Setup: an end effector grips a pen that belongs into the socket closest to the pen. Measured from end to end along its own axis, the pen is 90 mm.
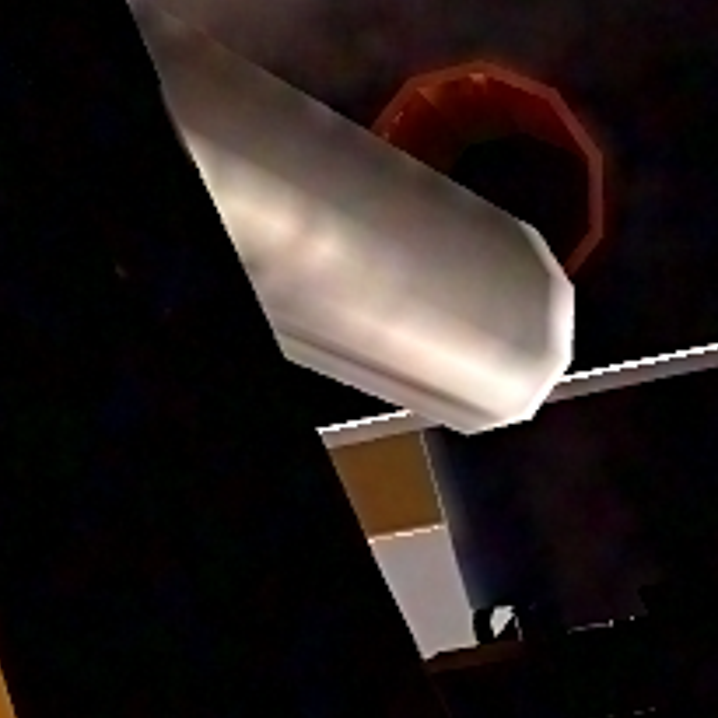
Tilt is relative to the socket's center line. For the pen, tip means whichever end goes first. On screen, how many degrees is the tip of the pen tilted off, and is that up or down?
11°, down
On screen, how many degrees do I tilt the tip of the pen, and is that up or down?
11°, up
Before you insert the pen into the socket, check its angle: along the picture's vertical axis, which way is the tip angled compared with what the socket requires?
Down
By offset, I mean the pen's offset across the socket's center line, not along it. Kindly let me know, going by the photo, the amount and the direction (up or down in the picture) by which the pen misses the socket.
Down, 7 mm
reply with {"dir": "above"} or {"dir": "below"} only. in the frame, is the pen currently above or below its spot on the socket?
{"dir": "below"}
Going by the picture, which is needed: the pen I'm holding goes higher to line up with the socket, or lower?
higher
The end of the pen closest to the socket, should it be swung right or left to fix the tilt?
It should be swung left.
